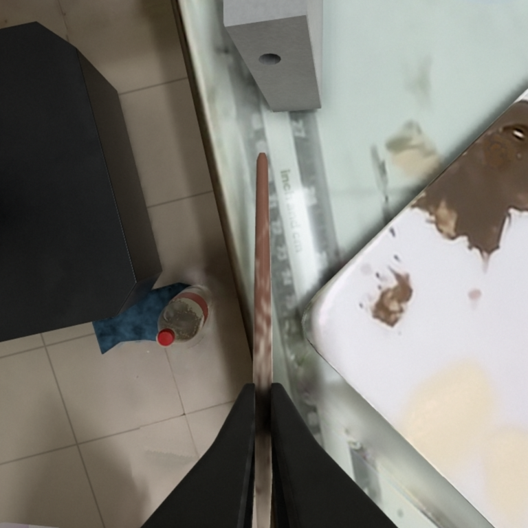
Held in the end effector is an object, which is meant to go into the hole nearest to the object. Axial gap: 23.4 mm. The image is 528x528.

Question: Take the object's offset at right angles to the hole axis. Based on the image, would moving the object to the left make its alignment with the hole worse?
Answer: Yes

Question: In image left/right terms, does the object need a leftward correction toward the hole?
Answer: No
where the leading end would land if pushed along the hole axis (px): (261, 62)
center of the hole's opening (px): (269, 59)
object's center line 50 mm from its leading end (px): (262, 327)
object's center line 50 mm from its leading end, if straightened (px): (262, 332)

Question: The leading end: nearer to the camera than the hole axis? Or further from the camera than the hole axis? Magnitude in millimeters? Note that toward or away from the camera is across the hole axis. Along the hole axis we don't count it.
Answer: further, 1.7 mm
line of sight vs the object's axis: 82°

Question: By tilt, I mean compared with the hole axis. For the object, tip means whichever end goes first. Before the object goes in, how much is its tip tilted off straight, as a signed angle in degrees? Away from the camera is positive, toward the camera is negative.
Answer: -5°

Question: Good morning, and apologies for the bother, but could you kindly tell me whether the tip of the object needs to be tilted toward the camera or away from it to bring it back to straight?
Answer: Away
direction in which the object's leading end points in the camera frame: [0.00, -0.98, -0.18]
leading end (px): (262, 152)
